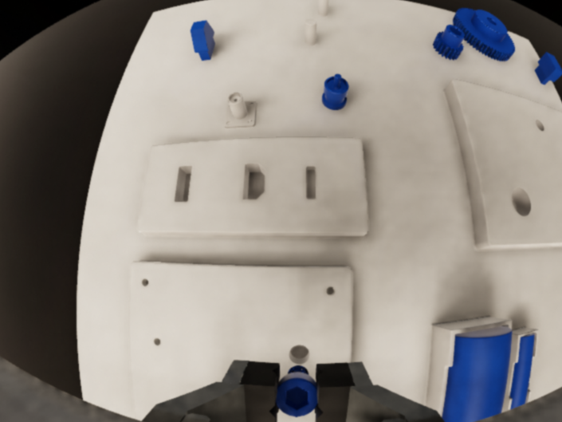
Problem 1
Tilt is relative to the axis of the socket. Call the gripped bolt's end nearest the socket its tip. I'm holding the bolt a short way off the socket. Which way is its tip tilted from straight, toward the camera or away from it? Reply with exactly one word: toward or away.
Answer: away
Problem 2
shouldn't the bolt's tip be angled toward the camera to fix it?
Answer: yes
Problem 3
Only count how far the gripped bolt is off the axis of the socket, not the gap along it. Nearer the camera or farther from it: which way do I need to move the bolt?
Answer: Nearer the camera.
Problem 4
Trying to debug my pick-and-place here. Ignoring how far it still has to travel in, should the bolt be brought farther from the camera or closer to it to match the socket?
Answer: Closer
